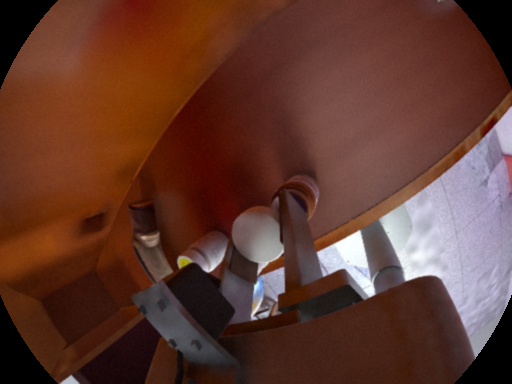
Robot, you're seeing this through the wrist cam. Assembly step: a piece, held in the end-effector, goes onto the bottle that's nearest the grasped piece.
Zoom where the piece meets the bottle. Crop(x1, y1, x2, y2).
crop(220, 170, 330, 280)
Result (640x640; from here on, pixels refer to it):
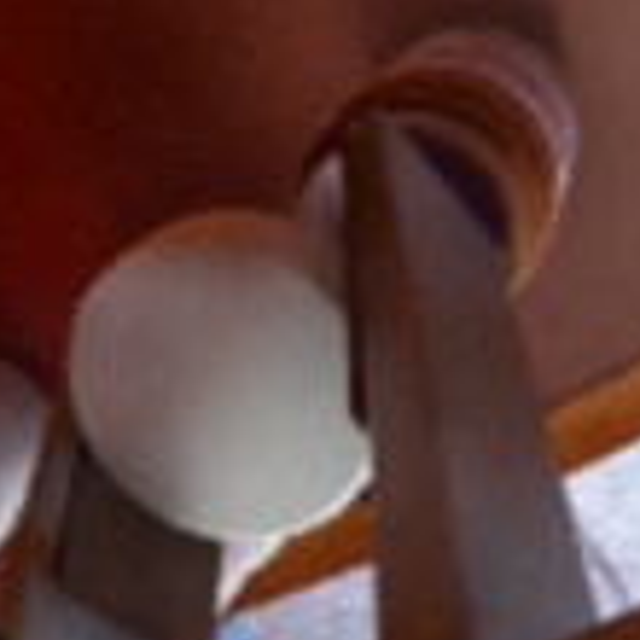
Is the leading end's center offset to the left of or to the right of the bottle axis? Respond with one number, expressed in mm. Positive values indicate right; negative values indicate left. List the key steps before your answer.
Leading end at x=248, y=362, bottle at x=398, y=243
Gap along the axis ≈ 22.9 mm
Pushed straight on, it lands at x=308, y=290
Its miss has a component of 87.9 px left
Scale that way ≈ 7.41 px/mm
Offset = 87.9 / 7.41 = 11.9 mm
Final answer: -11.9
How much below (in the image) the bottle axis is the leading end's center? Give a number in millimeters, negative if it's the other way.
+8.3
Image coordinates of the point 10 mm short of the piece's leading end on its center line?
x=219, y=396
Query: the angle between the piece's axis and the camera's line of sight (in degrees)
30
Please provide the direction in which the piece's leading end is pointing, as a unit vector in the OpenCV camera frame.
[0.35, -0.19, 0.92]
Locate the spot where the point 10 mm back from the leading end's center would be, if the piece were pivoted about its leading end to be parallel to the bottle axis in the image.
x=215, y=400
